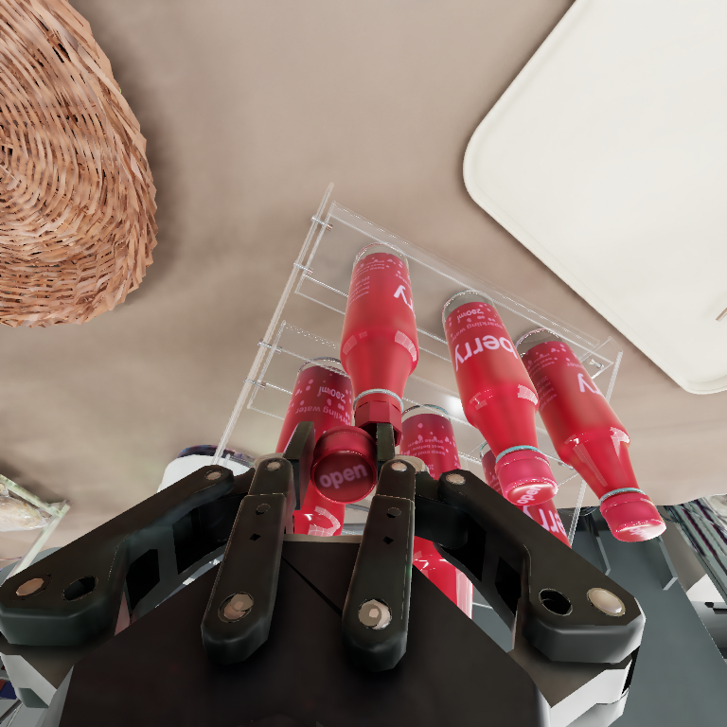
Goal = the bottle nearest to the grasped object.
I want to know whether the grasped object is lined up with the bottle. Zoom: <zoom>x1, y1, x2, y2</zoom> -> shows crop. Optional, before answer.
<zoom>290, 420, 470, 600</zoom>
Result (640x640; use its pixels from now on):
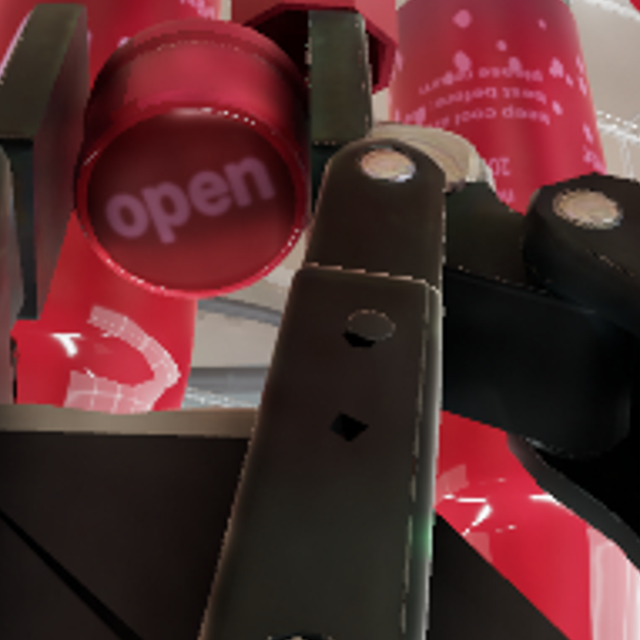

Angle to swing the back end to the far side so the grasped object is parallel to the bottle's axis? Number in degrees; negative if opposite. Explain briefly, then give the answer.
If it were straight, the grasped object would be seen about 55° from end-on
It's seen about 32° from end-on
Its back end leans 55 - 32 = 23° to the near side, so its leading end points to the far side
Answer: 23

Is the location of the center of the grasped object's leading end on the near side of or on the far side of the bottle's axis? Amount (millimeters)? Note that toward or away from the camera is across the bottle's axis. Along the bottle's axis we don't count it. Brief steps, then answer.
Leading end at (200, 120), bottle at (310, 59)
Gap along the axis ≈ 9.9 mm
Pushed straight on, it lands at (206, 57)
Its miss has a component of 5.0 px to the far side
Scale that way ≈ 4.69 px/mm
Offset = 5.0 / 4.69 = 1.1 mm
Answer: 1.1 mm to the far side
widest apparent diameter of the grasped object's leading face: 226 px
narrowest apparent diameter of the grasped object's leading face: 199 px
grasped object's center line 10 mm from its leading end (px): (195, 165)
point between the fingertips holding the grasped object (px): (204, 82)
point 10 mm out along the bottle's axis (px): (308, 122)
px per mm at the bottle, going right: 7.4
